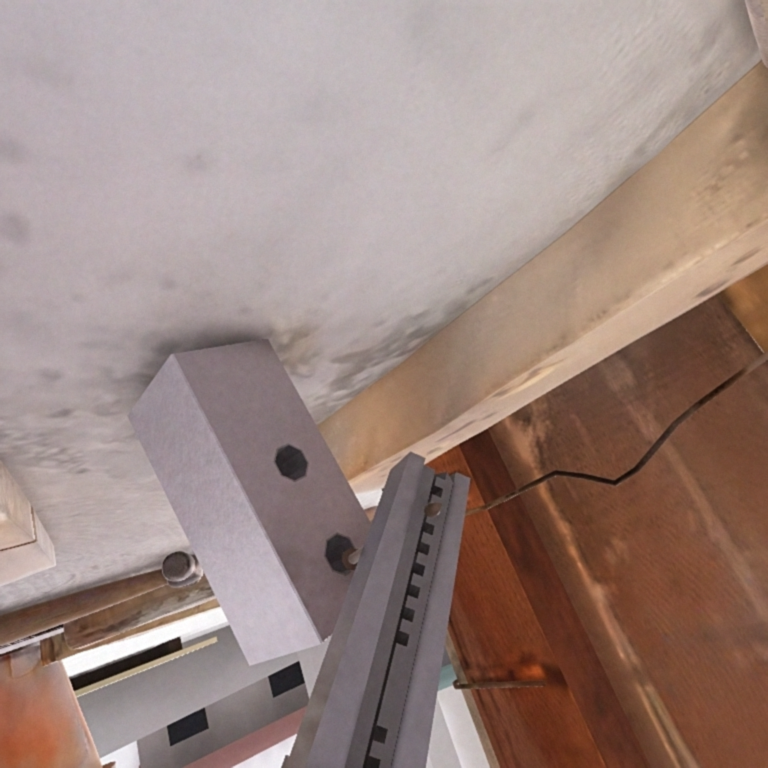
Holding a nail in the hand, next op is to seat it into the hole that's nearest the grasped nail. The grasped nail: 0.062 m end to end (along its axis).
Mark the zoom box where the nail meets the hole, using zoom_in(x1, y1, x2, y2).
zoom_in(300, 510, 400, 610)
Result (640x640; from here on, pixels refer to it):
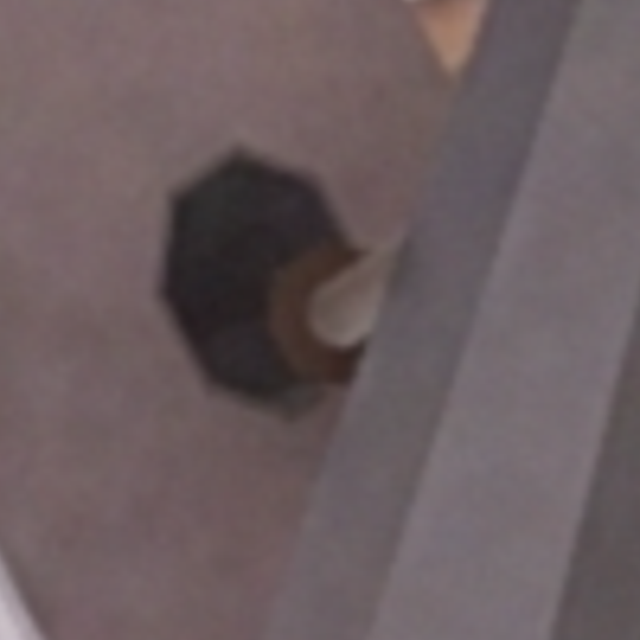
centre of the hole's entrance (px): (264, 280)
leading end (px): (330, 318)
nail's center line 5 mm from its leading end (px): (361, 298)
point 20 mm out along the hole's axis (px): (533, 151)
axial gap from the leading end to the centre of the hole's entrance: 3.4 mm
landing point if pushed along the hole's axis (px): (287, 337)
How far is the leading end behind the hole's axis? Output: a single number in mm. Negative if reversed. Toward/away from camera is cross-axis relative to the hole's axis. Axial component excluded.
0.1
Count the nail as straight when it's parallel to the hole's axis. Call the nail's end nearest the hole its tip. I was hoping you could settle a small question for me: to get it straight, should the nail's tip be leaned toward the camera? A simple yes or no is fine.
Yes
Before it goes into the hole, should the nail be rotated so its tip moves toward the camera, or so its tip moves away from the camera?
It should be rotated so its tip moves toward the camera.
